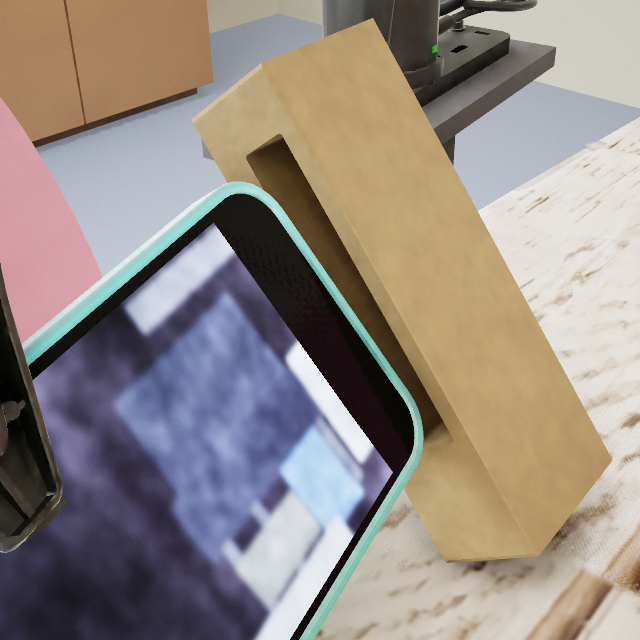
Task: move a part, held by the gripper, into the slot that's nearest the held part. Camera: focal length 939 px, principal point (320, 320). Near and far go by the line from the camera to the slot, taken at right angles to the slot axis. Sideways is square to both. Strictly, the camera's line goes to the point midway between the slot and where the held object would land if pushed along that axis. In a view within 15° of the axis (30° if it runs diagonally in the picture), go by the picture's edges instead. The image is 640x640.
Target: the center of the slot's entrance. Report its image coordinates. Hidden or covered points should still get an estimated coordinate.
(349, 298)

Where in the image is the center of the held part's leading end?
(333, 308)

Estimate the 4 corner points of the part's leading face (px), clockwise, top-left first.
(240, 204), (269, 187), (423, 409), (391, 418)

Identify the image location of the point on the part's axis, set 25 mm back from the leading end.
(281, 370)

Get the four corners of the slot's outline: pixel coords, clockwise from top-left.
(244, 157), (280, 132), (454, 441), (411, 450)

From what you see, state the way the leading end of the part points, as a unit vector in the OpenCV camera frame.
[0.46, -0.54, 0.70]

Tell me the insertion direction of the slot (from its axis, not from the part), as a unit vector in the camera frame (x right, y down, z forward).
[0.62, -0.44, 0.65]

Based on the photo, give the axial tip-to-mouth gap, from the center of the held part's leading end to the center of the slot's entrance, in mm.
6 mm

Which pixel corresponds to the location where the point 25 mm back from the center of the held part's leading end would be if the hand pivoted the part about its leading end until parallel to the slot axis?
(263, 359)

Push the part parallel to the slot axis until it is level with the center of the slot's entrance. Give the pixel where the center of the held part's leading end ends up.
(348, 298)

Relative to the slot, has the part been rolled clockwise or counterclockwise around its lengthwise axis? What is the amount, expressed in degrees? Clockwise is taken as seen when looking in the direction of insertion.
Clockwise, 2°

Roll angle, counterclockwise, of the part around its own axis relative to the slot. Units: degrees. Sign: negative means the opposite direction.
-2

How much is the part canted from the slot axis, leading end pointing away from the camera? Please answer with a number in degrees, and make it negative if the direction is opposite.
5

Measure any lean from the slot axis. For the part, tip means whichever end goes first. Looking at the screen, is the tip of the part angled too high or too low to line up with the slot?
Too high

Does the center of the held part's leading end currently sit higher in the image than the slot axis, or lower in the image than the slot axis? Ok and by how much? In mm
0 mm

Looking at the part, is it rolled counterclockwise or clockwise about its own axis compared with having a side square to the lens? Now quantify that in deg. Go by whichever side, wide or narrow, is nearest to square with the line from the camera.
Clockwise, 20°
